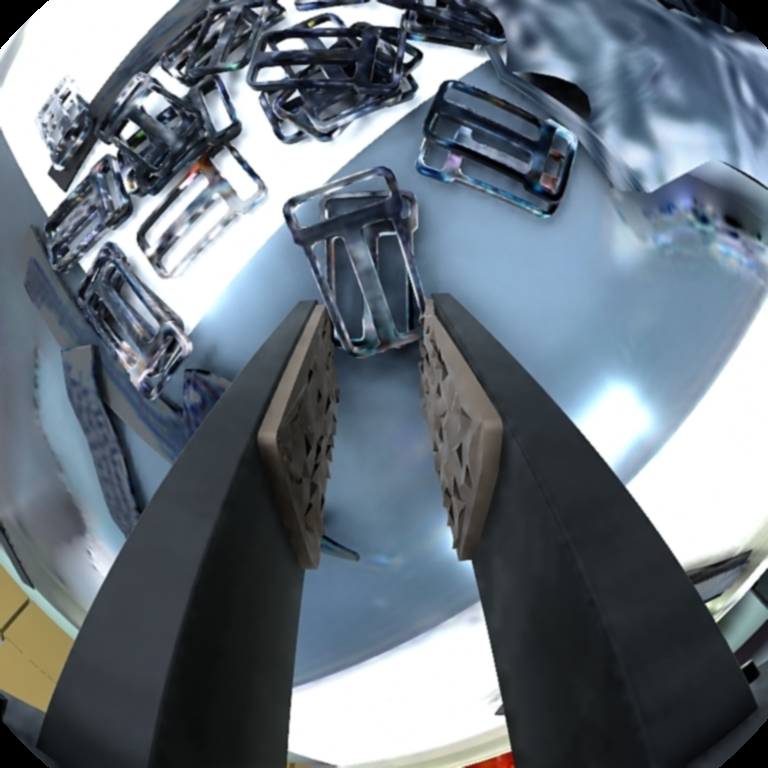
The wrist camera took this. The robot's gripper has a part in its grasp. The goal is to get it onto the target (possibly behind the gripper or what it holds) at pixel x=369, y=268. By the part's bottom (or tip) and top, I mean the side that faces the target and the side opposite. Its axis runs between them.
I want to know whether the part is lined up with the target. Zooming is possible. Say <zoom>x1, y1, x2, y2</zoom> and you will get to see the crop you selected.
<zoom>200, 90, 540, 430</zoom>
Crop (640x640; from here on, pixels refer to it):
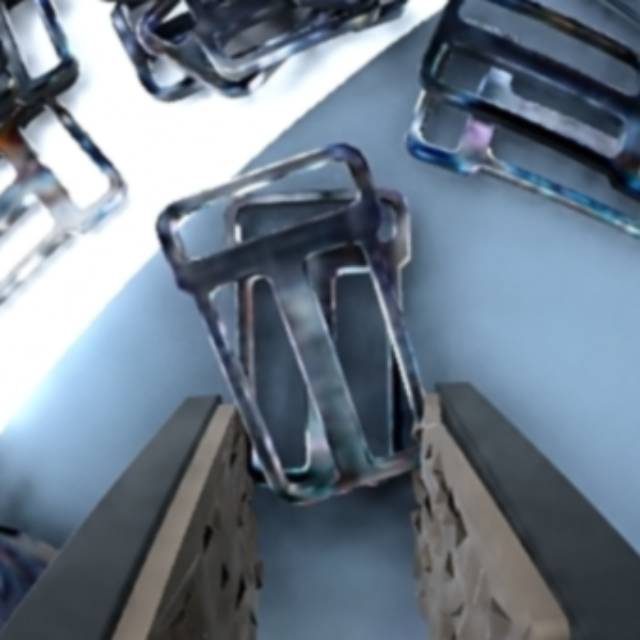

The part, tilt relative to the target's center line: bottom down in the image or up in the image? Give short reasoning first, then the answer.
Bottom at [309, 332]
10 mm back along its center line: [308, 351]
If it were straight, that would be at [304, 323]
The difference has a component of 27.9 px down in the image
At about 10.9 px/mm, that's 27.9 / 10.9 = 2.6 mm
Its top leans asin(2.6 / 10) = 15° that way, so its bottom points up in the image
Final answer: Up

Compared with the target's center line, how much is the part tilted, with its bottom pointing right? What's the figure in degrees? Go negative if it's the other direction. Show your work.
Bottom at [309, 332]
10 mm back along its center line: [308, 351]
If it were straight, that would be at [304, 323]
The difference has a component of 4.1 px right
At about 11.1 px/mm, that's 4.1 / 11.1 = 0.4 mm
Its top leans asin(0.4 / 10) = 2° that way, so its bottom points left
Final answer: -2
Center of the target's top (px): [319, 335]
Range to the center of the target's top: 7.8 cm
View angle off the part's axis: 10 degrees
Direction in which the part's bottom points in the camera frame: [-0.04, -0.49, 0.87]
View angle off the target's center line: 5 degrees

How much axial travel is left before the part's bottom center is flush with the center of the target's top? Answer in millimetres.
Can't tell exactly when looking along the axis: probably 0 to 11 mm. A side view would help.
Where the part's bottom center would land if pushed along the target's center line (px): [313, 337]
